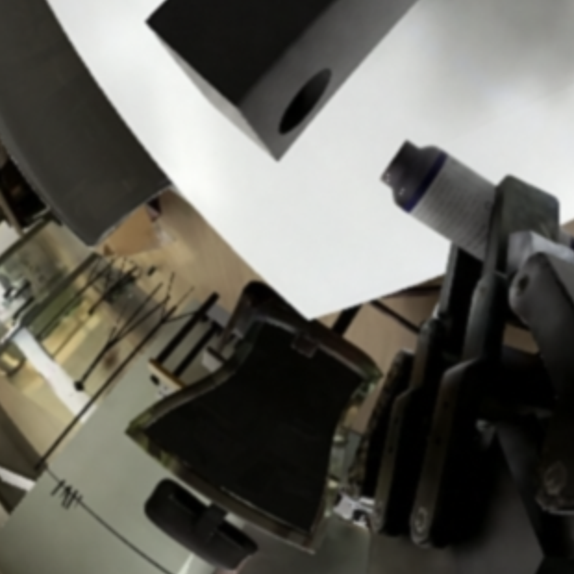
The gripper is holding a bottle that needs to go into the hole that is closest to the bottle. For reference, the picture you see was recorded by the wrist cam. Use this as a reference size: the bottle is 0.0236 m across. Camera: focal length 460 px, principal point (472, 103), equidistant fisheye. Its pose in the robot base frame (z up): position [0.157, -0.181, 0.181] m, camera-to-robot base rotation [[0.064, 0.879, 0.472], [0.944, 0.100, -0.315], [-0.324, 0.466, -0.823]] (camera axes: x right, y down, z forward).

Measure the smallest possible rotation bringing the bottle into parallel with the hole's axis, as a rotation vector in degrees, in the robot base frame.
[2, -2, 0]
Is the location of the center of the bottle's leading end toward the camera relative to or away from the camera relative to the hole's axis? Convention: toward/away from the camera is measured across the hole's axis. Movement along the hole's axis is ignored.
away
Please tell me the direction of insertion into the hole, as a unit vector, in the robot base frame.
[-0.59, -0.81, 0.00]
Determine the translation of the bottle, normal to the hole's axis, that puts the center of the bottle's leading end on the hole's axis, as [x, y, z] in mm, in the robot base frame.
[-6.6, 4.8, 11.1]
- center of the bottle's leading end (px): (392, 159)
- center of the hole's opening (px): (305, 101)
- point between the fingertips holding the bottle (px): (504, 213)
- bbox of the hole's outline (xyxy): [278, 68, 331, 134]
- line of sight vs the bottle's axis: 89.3 degrees
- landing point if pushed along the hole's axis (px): (318, 102)
